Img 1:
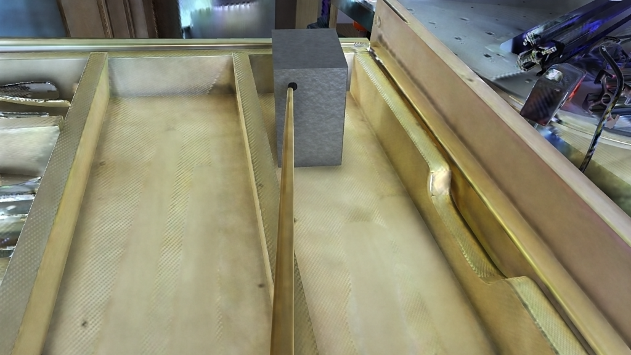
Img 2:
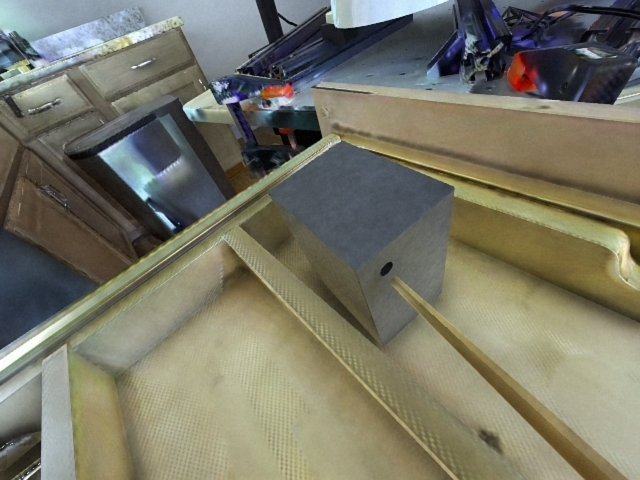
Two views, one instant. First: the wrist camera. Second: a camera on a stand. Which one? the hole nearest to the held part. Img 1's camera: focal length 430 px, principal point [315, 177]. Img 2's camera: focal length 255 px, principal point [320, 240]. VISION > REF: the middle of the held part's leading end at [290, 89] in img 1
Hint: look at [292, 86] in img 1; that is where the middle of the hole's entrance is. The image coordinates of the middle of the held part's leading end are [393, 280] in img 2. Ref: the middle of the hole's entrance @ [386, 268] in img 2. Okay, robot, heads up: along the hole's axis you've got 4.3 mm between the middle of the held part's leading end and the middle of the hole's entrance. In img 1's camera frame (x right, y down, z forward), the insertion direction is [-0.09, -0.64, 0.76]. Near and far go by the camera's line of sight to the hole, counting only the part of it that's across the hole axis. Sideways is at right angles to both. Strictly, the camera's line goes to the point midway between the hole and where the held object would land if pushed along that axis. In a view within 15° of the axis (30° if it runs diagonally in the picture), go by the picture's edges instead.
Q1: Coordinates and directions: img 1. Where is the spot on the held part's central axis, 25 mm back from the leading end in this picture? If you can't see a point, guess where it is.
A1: [289, 114]

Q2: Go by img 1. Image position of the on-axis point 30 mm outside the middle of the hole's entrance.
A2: [295, 115]

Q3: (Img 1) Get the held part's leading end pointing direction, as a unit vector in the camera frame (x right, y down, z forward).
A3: [-0.03, -0.65, 0.76]

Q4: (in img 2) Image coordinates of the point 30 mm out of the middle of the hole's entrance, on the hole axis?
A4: [480, 344]

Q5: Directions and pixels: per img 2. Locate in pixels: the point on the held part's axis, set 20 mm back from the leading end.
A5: [450, 333]

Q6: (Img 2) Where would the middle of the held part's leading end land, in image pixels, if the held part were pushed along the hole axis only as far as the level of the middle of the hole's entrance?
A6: [382, 271]

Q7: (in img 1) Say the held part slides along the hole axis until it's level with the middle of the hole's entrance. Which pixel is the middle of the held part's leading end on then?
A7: [289, 86]

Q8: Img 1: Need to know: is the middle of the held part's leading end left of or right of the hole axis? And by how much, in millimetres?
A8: left, 1 mm

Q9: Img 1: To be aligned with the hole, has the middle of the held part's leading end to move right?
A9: yes

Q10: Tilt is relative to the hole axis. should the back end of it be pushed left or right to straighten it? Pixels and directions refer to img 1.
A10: right

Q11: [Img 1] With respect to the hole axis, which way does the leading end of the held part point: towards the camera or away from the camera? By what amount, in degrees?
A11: 0 degrees
